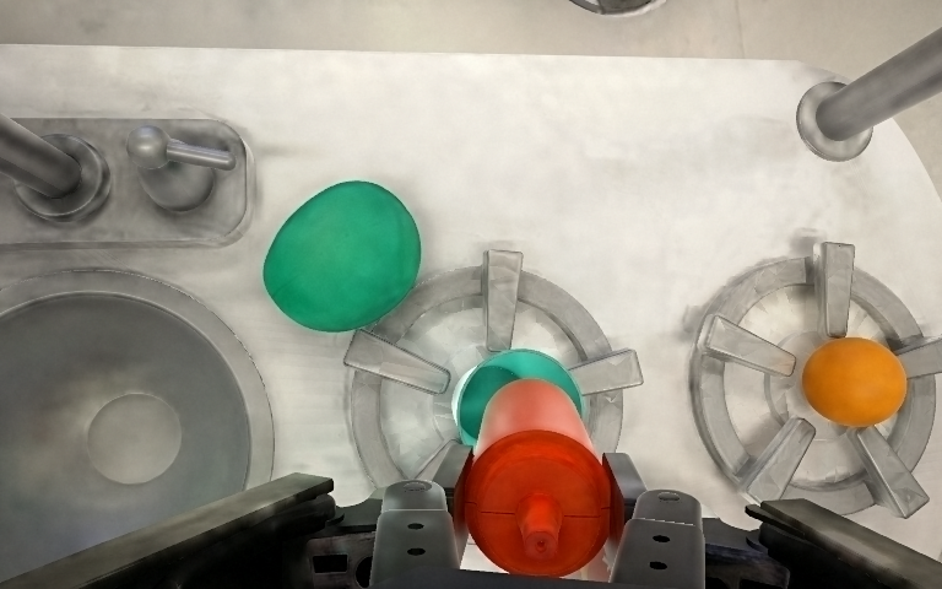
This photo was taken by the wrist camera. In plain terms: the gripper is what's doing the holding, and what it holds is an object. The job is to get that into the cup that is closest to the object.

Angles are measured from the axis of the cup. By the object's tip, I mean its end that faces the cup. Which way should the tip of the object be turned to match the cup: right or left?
Left
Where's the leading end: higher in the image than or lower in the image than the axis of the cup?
Lower
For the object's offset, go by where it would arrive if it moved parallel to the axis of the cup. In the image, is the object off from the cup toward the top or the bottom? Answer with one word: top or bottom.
bottom
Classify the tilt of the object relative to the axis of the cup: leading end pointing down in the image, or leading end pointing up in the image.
Up
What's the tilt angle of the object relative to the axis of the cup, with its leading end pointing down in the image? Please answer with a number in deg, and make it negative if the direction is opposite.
-7
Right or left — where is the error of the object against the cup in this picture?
Right
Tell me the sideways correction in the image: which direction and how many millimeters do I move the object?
Left, 1 mm
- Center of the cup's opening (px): (521, 414)
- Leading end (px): (530, 426)
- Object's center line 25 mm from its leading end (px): (532, 443)
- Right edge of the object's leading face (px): (579, 427)
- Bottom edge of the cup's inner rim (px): (522, 477)
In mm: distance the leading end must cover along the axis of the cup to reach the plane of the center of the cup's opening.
Unclear from nearly end-on: probably 5 to 32 mm. A side view would help.
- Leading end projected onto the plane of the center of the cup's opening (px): (524, 423)
